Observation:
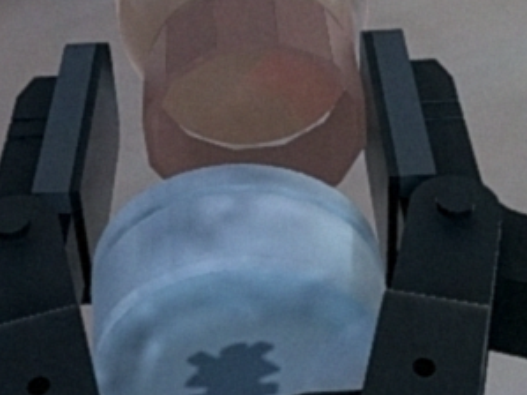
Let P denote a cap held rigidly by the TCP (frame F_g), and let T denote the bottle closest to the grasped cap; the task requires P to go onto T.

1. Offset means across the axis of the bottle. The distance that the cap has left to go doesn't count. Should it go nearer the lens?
Yes
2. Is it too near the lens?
No
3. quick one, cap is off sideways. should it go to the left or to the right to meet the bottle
to the right
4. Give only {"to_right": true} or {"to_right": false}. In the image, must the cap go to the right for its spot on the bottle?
{"to_right": true}
